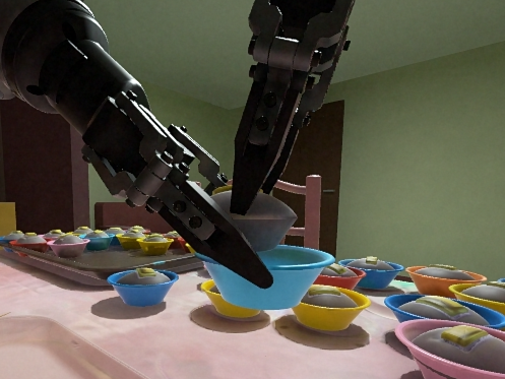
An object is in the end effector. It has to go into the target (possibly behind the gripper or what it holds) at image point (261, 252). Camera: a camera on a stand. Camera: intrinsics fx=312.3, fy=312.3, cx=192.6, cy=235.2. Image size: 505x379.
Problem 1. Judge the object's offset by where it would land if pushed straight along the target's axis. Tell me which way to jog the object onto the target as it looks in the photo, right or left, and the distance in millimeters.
Right, 13.0 millimeters
